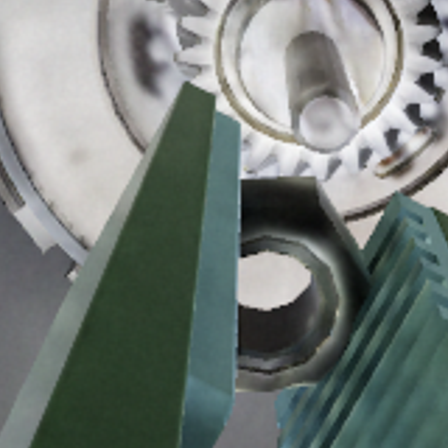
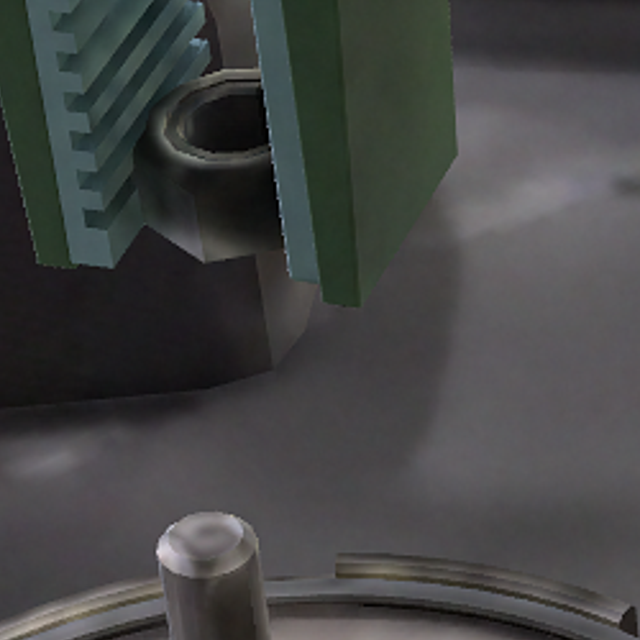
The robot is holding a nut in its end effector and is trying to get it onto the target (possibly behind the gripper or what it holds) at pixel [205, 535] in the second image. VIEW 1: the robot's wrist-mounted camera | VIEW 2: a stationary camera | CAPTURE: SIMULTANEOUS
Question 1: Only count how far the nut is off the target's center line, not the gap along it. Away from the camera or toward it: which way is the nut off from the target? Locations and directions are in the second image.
away

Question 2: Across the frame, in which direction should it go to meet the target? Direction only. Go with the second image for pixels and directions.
left

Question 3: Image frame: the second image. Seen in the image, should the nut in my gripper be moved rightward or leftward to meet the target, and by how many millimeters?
Leftward, 8.0 mm

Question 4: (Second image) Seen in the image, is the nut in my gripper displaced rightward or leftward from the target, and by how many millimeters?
Rightward, 8.0 mm
